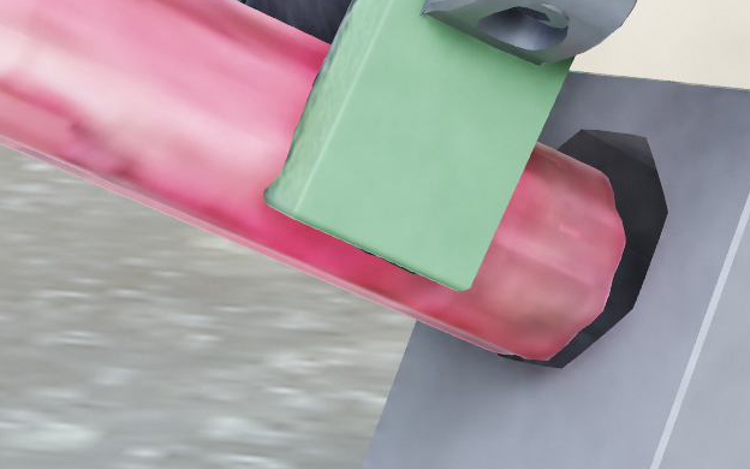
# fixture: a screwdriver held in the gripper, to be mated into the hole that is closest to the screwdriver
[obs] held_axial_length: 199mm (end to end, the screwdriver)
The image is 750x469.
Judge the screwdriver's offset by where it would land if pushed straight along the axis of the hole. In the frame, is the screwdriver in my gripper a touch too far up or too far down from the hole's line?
down
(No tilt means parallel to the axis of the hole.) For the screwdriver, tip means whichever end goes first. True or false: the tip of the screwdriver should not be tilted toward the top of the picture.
True
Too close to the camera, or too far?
Too close.
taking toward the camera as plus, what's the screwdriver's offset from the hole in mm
+3.2 mm
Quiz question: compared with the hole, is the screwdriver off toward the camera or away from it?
Toward it
